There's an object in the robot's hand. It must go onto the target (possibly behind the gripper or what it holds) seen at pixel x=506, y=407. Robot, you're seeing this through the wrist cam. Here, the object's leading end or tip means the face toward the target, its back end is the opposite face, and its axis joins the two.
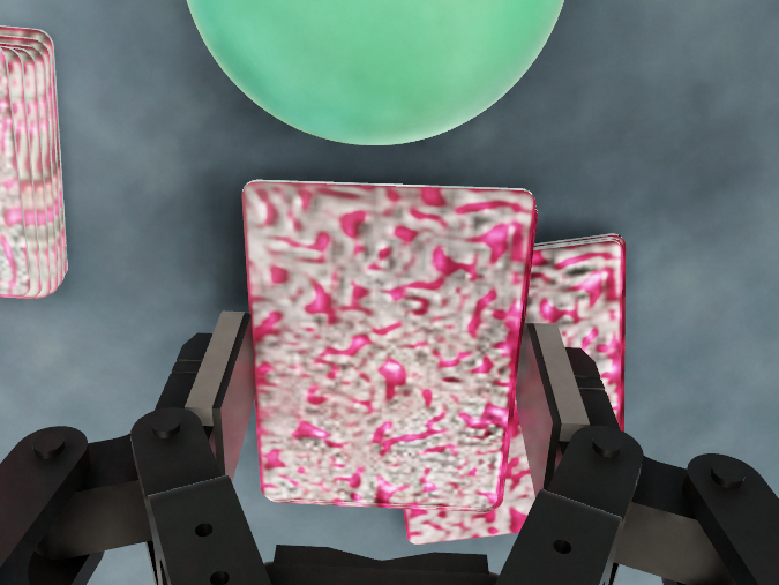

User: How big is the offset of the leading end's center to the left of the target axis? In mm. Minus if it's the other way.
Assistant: +25.6
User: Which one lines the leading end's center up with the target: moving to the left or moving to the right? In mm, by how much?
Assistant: 25.6 mm right
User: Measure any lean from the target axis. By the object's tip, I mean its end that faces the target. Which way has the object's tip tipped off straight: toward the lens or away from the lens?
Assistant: Toward the lens, by 2°.
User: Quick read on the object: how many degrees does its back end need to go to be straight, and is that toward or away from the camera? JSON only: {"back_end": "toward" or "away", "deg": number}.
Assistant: {"back_end": "toward", "deg": 2}
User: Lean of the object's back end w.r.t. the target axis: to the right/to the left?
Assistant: left
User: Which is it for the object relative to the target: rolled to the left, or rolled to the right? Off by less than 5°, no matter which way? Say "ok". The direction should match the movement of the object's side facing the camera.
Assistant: right
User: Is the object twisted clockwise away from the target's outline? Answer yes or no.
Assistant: Yes
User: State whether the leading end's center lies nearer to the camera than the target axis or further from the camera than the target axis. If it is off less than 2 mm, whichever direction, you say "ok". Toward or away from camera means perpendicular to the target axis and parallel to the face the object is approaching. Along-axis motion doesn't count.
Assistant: nearer
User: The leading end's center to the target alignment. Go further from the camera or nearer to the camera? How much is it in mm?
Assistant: 27.0 mm further
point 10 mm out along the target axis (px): [514, 432]
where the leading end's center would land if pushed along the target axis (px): [386, 341]
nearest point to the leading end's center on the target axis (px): [515, 435]
